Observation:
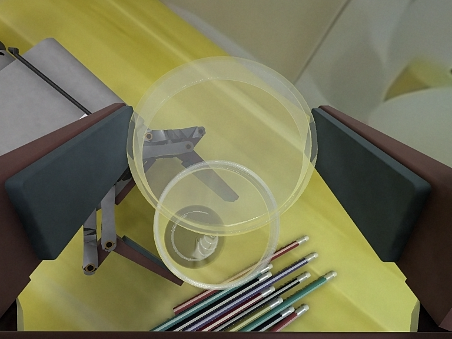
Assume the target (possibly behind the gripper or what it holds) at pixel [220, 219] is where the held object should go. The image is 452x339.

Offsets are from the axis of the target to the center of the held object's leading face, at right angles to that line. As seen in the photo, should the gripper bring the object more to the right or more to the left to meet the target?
It should bring it more to the right.

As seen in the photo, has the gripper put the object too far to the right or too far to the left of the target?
It has put it too far to the left.

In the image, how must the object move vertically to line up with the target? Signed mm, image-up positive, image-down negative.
-26.1 mm

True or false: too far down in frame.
False

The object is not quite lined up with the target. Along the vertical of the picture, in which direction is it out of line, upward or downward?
Upward

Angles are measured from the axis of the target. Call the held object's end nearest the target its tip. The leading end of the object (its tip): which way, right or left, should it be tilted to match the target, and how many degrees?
Left, 11°

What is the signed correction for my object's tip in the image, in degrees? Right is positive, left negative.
-11°

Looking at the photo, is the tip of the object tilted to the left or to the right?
To the right.
